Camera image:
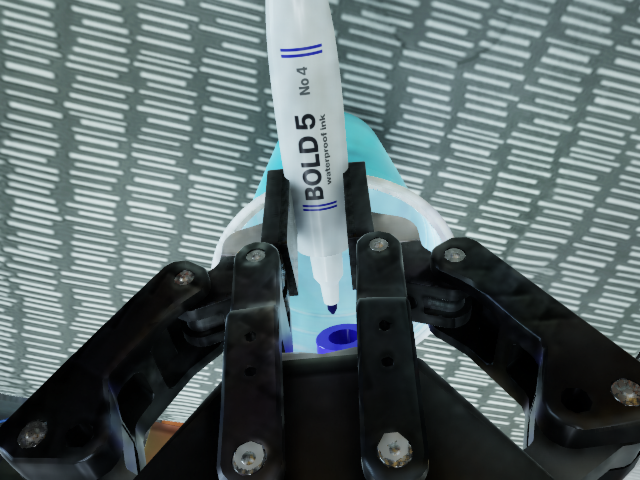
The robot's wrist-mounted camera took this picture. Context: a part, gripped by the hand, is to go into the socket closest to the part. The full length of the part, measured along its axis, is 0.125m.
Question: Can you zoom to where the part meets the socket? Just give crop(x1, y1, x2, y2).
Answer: crop(270, 260, 390, 380)
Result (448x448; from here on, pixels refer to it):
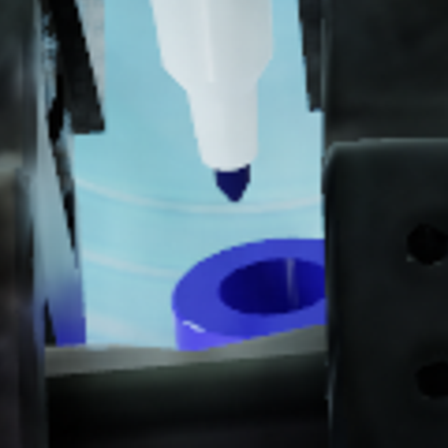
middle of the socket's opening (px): (275, 287)
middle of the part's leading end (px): (235, 201)
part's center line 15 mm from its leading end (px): (223, 105)
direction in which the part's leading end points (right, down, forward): [0.10, 0.74, 0.66]
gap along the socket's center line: 0.8 cm
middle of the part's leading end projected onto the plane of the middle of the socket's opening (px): (241, 261)
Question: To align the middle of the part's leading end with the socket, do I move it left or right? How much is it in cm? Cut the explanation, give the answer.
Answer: 0.3 cm right
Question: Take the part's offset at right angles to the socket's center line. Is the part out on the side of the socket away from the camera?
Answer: Yes
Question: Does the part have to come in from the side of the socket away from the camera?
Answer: Yes
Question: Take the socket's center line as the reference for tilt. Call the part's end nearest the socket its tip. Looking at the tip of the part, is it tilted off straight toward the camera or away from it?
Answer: Away
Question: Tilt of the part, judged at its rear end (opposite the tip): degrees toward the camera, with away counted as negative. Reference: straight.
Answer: 10.1°
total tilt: 10.1 degrees
